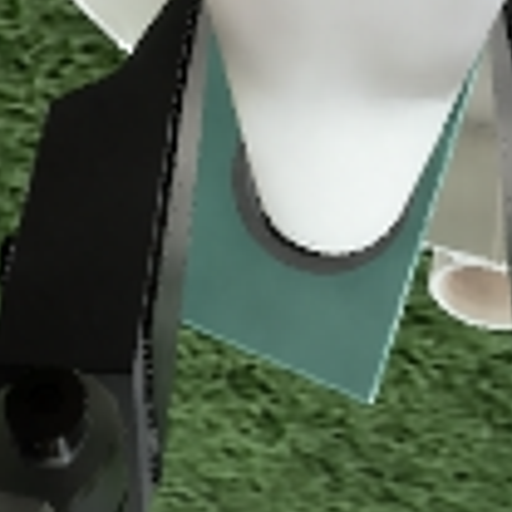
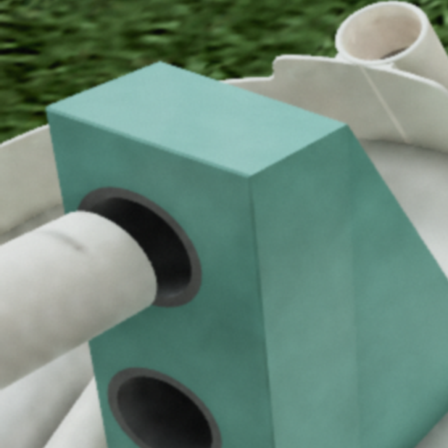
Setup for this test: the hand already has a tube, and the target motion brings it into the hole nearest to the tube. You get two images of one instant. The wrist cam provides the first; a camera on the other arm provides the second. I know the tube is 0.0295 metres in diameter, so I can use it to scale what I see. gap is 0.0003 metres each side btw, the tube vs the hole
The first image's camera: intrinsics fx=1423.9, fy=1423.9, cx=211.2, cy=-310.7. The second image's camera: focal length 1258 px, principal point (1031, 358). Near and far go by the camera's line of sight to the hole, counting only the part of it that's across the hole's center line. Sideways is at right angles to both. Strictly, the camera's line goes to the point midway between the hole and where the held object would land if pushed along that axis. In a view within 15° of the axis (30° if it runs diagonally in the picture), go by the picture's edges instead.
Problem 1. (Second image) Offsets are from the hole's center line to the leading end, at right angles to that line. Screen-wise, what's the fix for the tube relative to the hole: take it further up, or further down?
Take it further down on the screen.

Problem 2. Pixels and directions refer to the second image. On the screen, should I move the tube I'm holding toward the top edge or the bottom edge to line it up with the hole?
bottom
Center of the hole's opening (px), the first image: (322, 175)
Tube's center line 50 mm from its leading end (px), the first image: (335, 127)

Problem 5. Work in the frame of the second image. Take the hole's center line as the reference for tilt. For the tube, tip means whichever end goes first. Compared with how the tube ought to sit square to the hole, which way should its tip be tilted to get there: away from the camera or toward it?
Away from the camera

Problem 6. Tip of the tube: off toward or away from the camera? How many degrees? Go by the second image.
Toward, 3°

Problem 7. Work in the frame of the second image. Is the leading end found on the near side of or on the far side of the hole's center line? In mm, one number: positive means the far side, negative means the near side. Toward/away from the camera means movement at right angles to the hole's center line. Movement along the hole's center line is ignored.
+2

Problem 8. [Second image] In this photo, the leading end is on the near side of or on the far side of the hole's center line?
Far side
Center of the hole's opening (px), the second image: (139, 248)
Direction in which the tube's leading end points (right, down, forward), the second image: [0.24, -0.51, 0.83]
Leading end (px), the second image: (108, 261)
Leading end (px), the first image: (332, 171)
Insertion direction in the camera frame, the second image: [0.19, -0.51, 0.84]
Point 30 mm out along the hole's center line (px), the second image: (45, 300)
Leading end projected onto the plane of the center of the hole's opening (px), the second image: (132, 248)
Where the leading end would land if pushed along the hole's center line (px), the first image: (333, 176)
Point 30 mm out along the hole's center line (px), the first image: (314, 153)
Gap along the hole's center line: 8 mm
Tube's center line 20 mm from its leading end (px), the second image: (41, 296)
